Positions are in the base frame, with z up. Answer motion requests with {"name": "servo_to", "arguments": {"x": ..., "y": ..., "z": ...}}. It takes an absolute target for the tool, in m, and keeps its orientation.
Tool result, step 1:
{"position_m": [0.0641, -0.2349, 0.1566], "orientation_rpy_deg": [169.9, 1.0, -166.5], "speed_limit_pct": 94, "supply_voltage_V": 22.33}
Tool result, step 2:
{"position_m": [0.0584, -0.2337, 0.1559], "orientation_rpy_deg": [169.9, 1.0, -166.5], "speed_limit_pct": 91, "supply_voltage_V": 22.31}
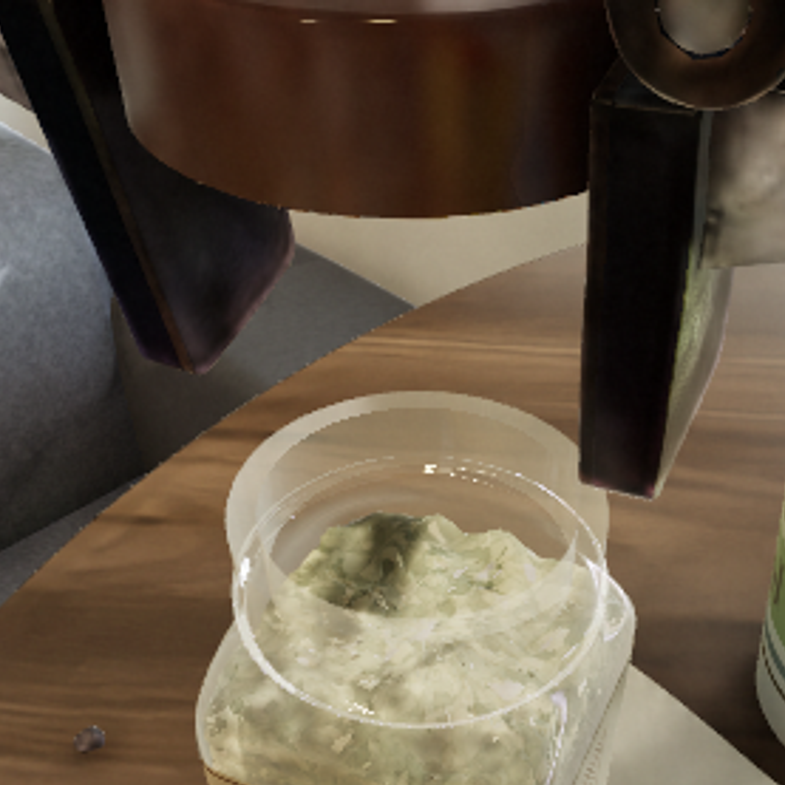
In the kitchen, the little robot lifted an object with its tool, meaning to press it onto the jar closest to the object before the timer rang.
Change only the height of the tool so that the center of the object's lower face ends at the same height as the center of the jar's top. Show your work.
Now at [0.0584, -0.2337, 0.1559]
Move by [0.0000, 0.0000, -0.0336]
x: 0.0584 + 0.0000 = 0.0584
y: -0.2337 + 0.0000 = -0.2337
z: 0.1559 - 0.0336 = 0.1223
=> {"name": "servo_to", "arguments": {"x": 0.0584, "y": -0.2337, "z": 0.1223}}

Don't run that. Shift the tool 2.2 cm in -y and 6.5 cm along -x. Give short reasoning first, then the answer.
Now at [0.0584, -0.2337, 0.1559]
Move by [-0.0650, -0.0220, 0.0000]
x: 0.0584 - 0.0650 = -0.0066
y: -0.2337 - 0.0220 = -0.2557
z: 0.1559 + 0.0000 = 0.1559
=> {"name": "servo_to", "arguments": {"x": -0.0066, "y": -0.2557, "z": 0.1559}}
